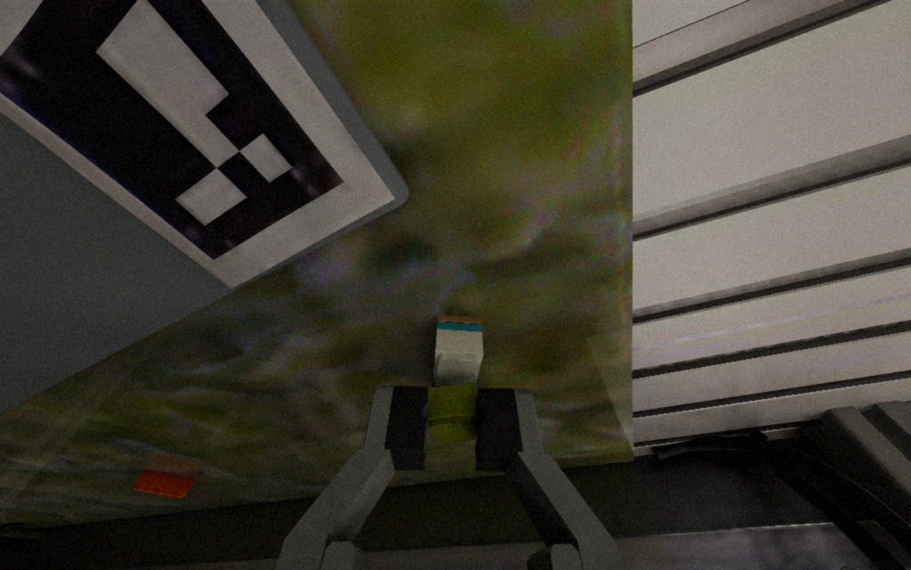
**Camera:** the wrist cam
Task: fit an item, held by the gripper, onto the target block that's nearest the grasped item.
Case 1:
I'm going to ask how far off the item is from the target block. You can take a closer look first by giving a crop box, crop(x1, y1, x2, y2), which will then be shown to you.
crop(400, 330, 510, 440)
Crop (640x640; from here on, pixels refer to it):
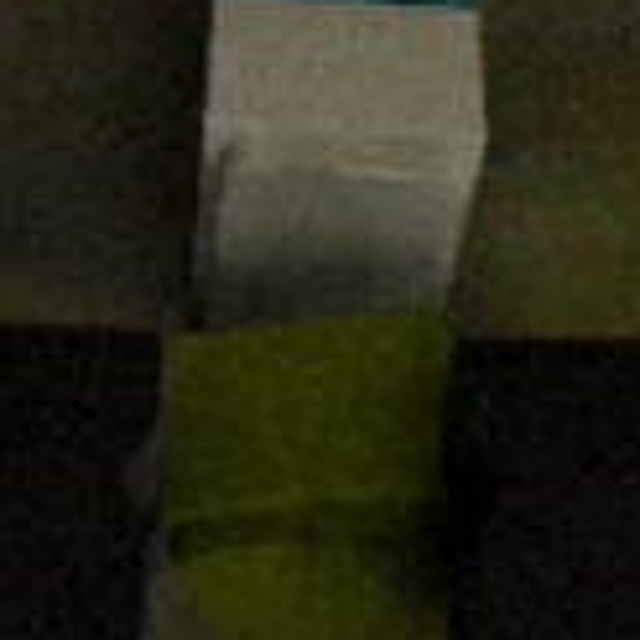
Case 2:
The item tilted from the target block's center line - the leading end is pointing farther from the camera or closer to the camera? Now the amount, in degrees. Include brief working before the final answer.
Leading end at (326,388)
10 mm back along its center line: (326,571)
If it were straight, that would be at (325,567)
The difference has a component of 3.6 px farther from the camera
At about 8.73 px/mm, that's 3.6 / 8.73 = 0.4 mm
Its rear end leans asin(0.4 / 10) = 2° that way, so its leading end points closer to the camera
=> Closer, 2 deg
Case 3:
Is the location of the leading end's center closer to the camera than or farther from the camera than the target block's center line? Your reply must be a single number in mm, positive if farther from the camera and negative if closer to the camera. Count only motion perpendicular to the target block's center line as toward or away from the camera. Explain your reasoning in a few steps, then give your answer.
Leading end at (326,388), target block at (324,280)
Gap along the axis ≈ 7.0 mm
Pushed straight on, it lands at (327,278)
Its miss has a component of 2.0 px closer to the camera
Scale that way ≈ 9.47 px/mm
Offset = 2.0 / 9.47 = 0.2 mm
=> -0.2
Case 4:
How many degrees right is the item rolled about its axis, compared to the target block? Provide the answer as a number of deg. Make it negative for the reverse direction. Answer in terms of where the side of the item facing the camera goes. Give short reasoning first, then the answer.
Across its leading end, its midline runs from (191,404) to (465,372)
Matched to the target block, that would run from (185,381) to (466,395)
So it's rolled about 20° left
=> -20
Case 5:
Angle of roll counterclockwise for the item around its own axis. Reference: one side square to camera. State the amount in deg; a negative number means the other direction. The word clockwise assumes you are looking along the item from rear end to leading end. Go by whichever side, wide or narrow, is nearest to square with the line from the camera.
+14
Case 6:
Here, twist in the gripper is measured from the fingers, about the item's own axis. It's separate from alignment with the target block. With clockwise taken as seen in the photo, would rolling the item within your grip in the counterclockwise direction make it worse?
Yes
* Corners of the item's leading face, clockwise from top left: (148,336), (436,301), (491,436), (230,465)
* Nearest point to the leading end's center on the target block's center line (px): (322,390)
